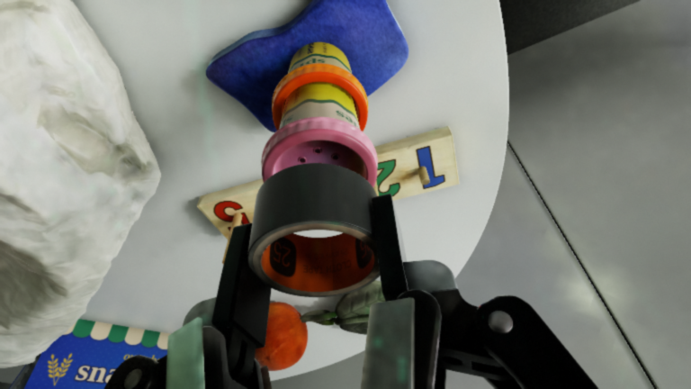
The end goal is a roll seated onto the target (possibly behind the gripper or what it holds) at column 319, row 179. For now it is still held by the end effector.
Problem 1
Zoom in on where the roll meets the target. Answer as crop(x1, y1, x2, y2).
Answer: crop(180, 50, 410, 280)
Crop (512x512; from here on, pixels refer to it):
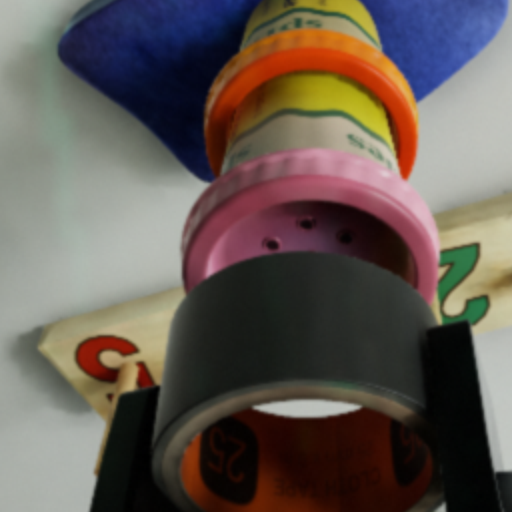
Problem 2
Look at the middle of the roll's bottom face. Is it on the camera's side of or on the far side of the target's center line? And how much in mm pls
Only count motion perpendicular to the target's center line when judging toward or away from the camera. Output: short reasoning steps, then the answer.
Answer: Leading end at [306, 350], target at [310, 287]
Gap along the axis ≈ 20.1 mm
Pushed straight on, it lands at [308, 273]
Its miss has a component of 14.2 px towards the camera
Scale that way ≈ 3.9 px/mm
Offset = 14.2 / 3.9 = 3.6 mm
So: Camera's side, 3.6 mm
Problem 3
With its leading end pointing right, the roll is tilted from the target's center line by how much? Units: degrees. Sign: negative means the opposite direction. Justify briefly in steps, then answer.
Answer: Leading end at [306, 350]
20 mm back along its center line: [307, 446]
If it were straight, that would be at [304, 444]
The difference has a component of 2.2 px right
At about 6.48 px/mm, that's 2.2 / 6.48 = 0.3 mm
Its tail end leans asin(0.3 / 20) = 1° that way, so its leading end points left
So: -1
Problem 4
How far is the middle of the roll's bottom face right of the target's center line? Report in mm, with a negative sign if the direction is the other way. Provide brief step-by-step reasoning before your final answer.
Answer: Leading end at [306, 350], target at [310, 287]
Gap along the axis ≈ 20.1 mm
Pushed straight on, it lands at [308, 273]
Its miss has a component of 1.8 px left
Scale that way ≈ 5.22 px/mm
Offset = 1.8 / 5.22 = 0.3 mm
So: -0.3
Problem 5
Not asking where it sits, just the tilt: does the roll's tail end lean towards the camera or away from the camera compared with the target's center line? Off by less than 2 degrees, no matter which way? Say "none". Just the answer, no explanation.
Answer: none
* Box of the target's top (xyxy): [182, 182, 435, 371]
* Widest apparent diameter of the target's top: 253 px
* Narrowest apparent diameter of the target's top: 189 px
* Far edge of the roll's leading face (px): [305, 431]
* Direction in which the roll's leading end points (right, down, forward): [-0.05, -0.72, 0.69]
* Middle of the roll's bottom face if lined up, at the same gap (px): [308, 364]
